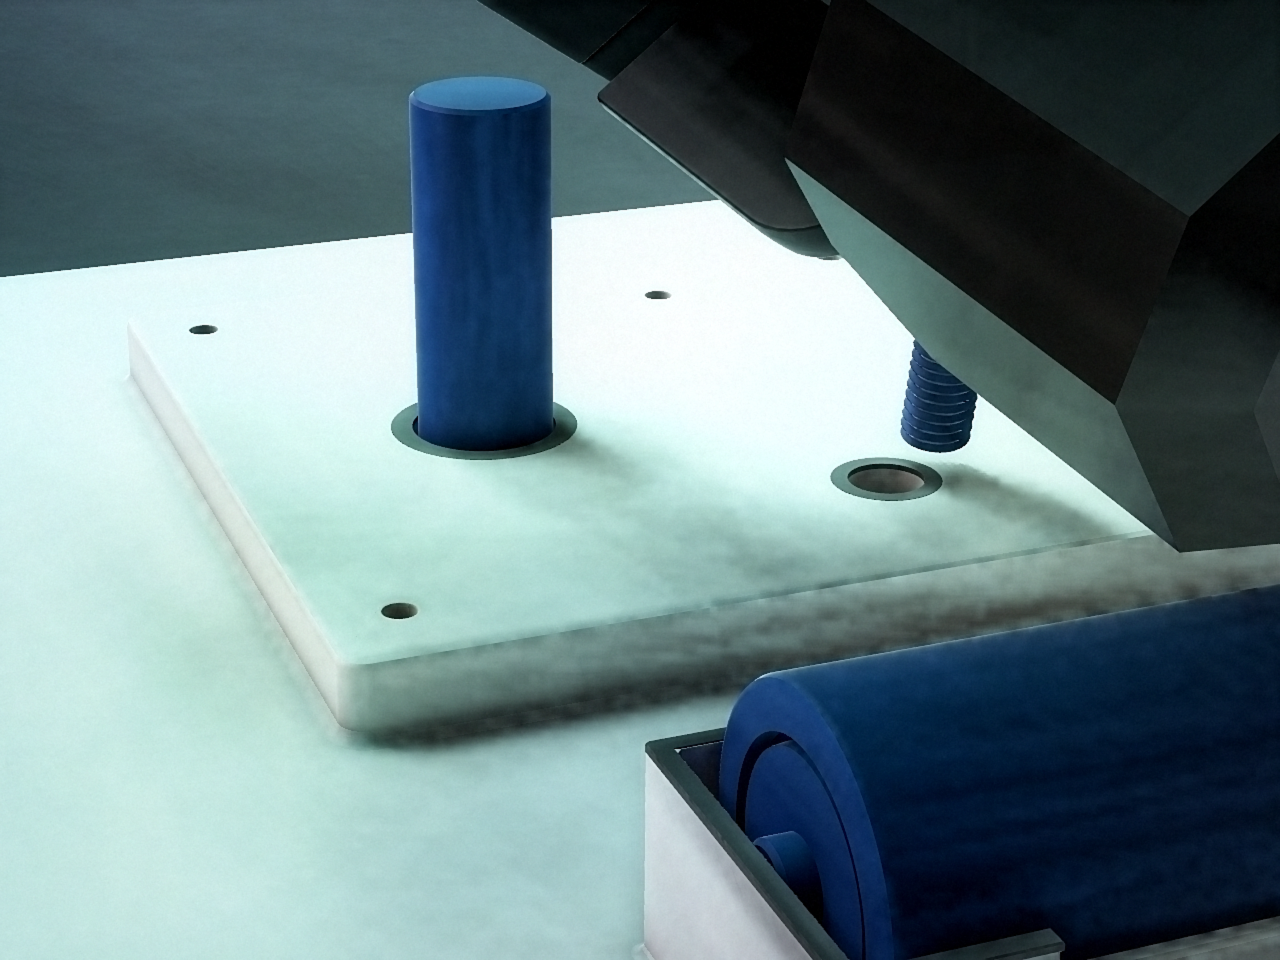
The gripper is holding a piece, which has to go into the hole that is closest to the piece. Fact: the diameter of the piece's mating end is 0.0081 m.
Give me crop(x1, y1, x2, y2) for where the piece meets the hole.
crop(750, 300, 1010, 560)
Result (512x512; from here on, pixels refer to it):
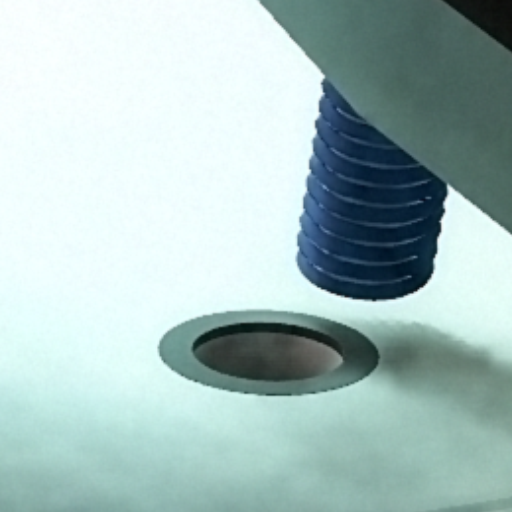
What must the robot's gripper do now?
Swing the piece's top 6° left and 10° away from the camera, pivoting on its lower end. Shift the piece 5.2 mm left and 3.6 mm towards the camera. Then push it straight in.
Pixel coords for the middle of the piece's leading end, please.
(363, 264)
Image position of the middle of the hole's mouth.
(268, 351)
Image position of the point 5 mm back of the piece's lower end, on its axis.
(376, 191)
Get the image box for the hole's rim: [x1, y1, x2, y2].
[193, 322, 344, 381]
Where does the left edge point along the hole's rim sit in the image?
(191, 347)
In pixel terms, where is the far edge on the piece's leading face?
(365, 228)
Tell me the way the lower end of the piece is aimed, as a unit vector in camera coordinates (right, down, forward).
[-0.08, 0.83, 0.55]
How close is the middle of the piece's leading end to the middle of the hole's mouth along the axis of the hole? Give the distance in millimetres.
4.3 mm
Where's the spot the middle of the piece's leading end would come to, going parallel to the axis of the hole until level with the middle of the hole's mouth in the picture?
(359, 332)
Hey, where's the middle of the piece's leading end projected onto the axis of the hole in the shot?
(271, 283)
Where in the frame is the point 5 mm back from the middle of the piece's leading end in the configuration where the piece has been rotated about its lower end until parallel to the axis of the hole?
(367, 184)
